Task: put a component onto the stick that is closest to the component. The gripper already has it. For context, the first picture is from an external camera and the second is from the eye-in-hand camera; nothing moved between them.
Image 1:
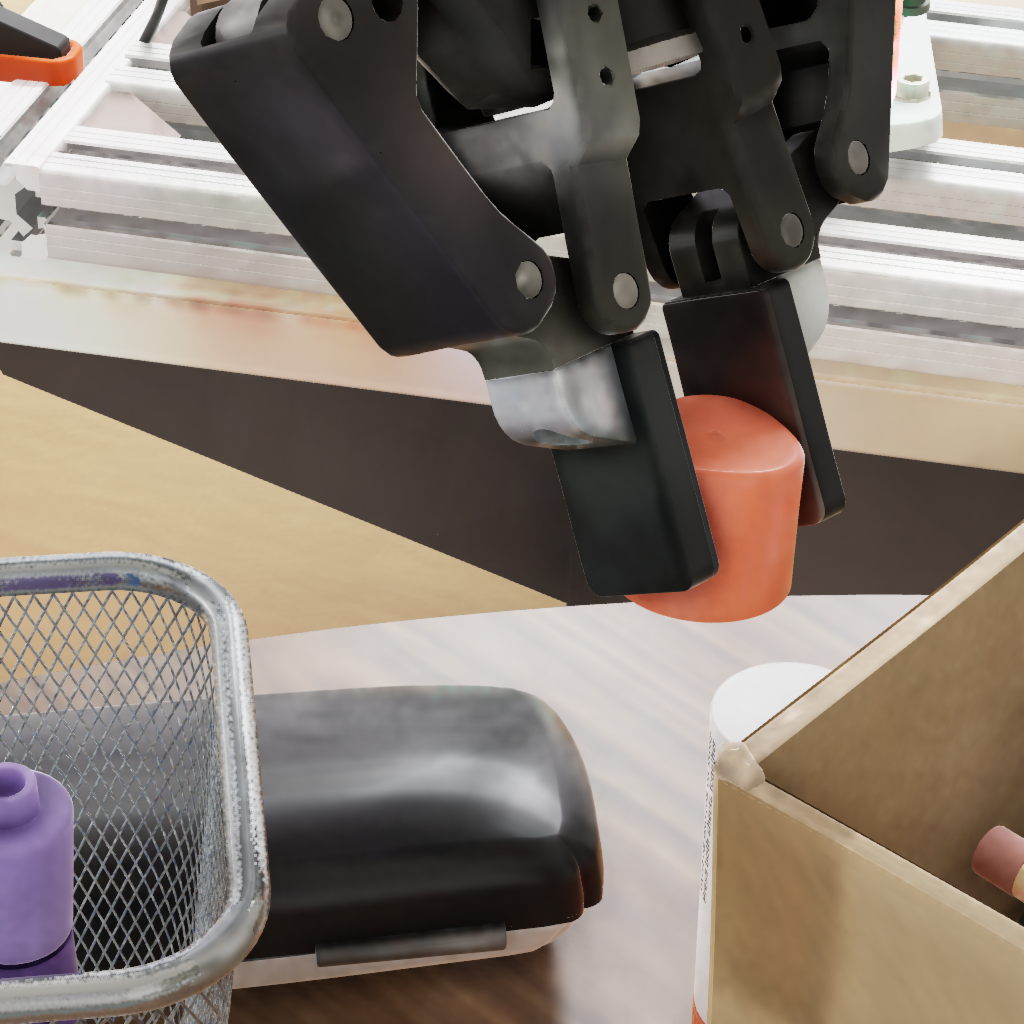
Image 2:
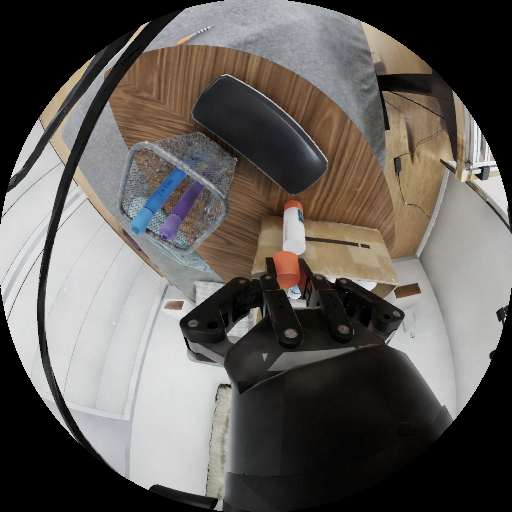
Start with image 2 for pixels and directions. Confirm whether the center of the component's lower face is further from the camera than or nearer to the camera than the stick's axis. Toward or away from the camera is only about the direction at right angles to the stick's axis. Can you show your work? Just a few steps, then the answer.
Image 2: leading end at [284, 260], stick at [294, 248]
Image 1: leading end at [699, 576], stick at [793, 711]
Let g be the gap along the axis, d the offset away from image 2's camera, and s the offset to the right in image 2
s ≈ -10.4 mm
In image 2 it looks 11.8 mm out along the axis: 0.74 g + 0.67 d + 0.02 s = 11.8
In image 1 it looks 19.5 mm out along the axis: 0.79 g - 0.28 d + 0.55 s = 19.5
Solving: g = 27.5 mm, d = -12.5 mm
=> nearer

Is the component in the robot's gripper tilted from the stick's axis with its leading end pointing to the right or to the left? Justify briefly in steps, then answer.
Leading end at [284, 260]
20 mm back along its center line: [285, 277]
If it were straight, that would be at [283, 277]
The difference has a component of 2.3 px to the right
At about 1.1 px/mm, that's 2.3 / 1.1 = 2.1 mm
Its rear end leans asin(2.1 / 20) = 6° that way, so its leading end points to the left
=> left
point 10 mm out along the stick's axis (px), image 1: [797, 661]
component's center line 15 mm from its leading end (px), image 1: [708, 490]
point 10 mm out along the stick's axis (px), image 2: [294, 254]
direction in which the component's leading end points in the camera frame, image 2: [0.03, -0.76, 0.65]
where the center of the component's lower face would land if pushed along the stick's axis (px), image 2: [284, 240]
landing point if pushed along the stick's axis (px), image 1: [692, 717]
